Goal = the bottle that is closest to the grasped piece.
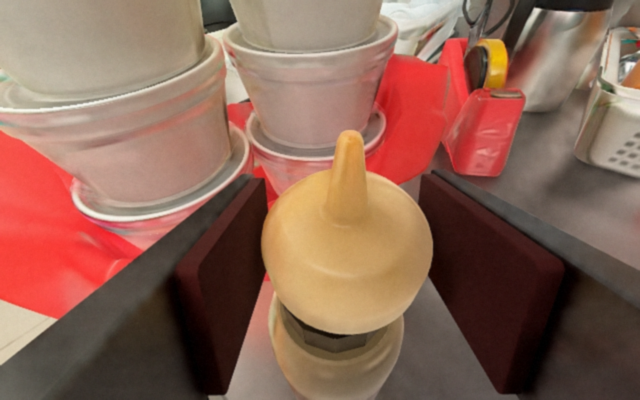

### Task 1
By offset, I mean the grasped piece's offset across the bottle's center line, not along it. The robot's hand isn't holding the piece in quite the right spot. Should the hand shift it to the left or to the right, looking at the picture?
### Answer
It should shift it to the left.
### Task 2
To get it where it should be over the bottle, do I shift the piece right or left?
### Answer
left
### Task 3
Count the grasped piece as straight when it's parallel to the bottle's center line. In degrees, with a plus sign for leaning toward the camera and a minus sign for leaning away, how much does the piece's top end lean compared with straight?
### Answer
+3.9°
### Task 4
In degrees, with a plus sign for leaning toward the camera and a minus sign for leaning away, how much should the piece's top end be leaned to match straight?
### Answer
-3.9°
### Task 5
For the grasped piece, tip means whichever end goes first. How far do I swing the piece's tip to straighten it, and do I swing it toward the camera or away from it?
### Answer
3.9°, toward the camera
